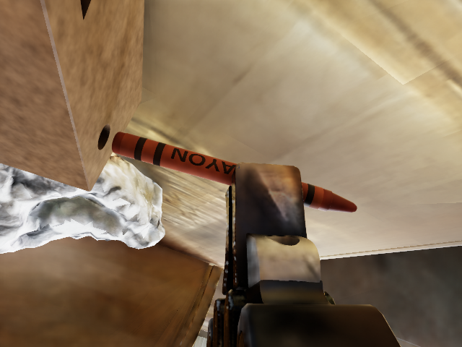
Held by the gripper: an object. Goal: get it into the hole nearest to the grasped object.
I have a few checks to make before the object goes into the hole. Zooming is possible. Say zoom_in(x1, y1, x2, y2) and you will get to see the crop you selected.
zoom_in(60, 70, 210, 220)
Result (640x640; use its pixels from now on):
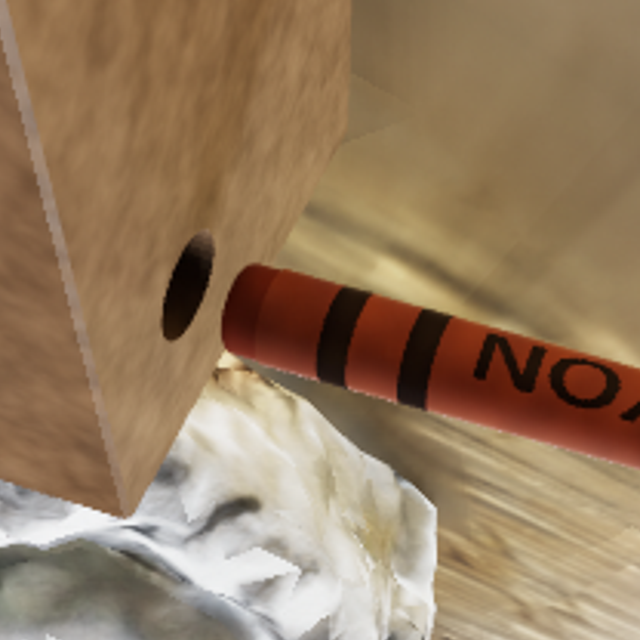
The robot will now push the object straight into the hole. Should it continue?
Not yet. Swing the object's tail end 3 degrees down in the image and 3 degrees farther from the camera, pivoting on its leading end. Then slide it straight in.
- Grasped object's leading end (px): [238, 306]
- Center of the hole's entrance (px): [188, 285]
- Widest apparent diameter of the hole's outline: 118 px
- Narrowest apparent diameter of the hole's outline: 38 px
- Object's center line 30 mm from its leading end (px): [601, 408]
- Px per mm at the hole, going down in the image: 12.7
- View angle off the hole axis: 73 degrees
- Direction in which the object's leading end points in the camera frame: [-0.96, -0.27, -0.04]
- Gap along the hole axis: 4.1 mm
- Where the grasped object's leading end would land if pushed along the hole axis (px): [187, 289]
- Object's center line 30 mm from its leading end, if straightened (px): [596, 428]
